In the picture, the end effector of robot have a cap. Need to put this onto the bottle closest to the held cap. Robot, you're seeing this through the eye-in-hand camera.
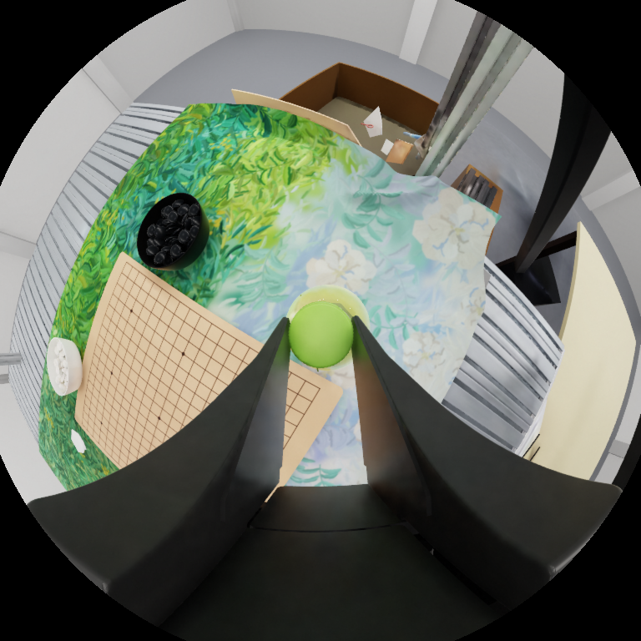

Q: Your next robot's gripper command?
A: Tilt the cap's rear end 4.2° toward the top of the picture, pivoting on its leading end. Shift the cap 5 mm right and 4 mm toward the top of the picture. Then push it straight on.
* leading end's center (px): (320, 333)
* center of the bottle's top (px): (330, 326)
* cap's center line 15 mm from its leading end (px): (321, 335)
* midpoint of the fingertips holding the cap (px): (318, 320)
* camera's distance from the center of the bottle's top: 12.8 cm
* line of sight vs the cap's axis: 4.4°
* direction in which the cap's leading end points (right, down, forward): [-0.01, -0.02, 1.00]
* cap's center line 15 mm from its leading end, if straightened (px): (320, 333)
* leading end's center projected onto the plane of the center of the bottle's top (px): (320, 333)
